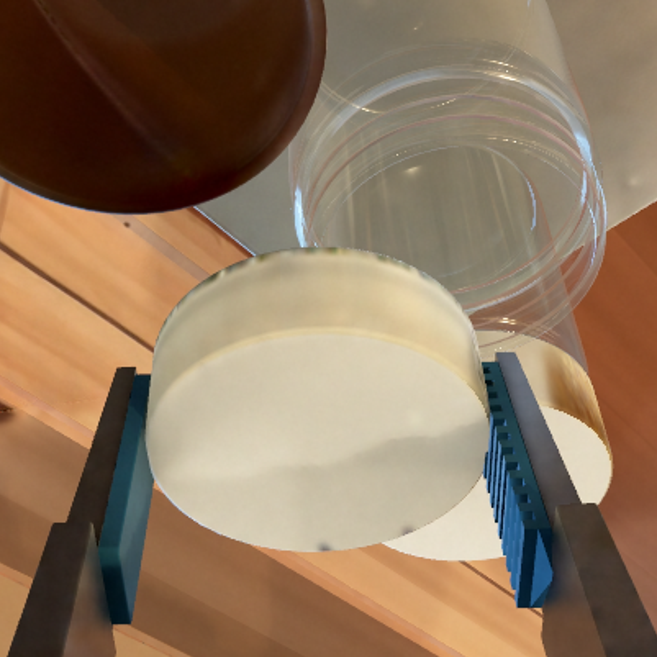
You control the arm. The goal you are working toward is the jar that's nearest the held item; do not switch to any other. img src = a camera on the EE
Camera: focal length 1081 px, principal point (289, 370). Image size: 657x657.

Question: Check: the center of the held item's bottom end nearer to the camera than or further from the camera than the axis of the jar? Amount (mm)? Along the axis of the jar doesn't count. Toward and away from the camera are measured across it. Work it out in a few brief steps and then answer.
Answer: Leading end at (315, 370), jar at (456, 261)
Gap along the axis ≈ 13.2 mm
Pushed straight on, it lands at (313, 322)
Its miss has a component of 43.4 px further from the camera
Scale that way ≈ 3.83 px/mm
Offset = 43.4 / 3.83 = 11.3 mm
Answer: 11.3 mm further
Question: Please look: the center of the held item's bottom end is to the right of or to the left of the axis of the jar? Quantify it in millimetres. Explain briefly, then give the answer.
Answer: Leading end at (315, 370), jar at (456, 261)
Gap along the axis ≈ 13.2 mm
Pushed straight on, it lands at (313, 322)
Its miss has a component of 148.2 px to the left
Scale that way ≈ 5.22 px/mm
Offset = 148.2 / 5.22 = 28.4 mm
Answer: 28.4 mm left
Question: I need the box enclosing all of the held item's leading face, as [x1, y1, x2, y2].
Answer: [152, 246, 478, 471]
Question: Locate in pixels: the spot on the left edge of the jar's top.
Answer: (308, 279)
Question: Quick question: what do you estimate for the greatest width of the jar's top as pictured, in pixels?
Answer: 302
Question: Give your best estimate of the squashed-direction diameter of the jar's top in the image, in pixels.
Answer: 223
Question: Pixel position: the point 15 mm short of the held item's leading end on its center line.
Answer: (318, 431)
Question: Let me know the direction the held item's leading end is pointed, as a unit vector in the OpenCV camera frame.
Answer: [-0.02, -0.72, 0.69]
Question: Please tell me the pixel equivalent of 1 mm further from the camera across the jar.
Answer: 4.0
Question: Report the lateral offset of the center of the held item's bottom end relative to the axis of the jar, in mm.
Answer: 30.6
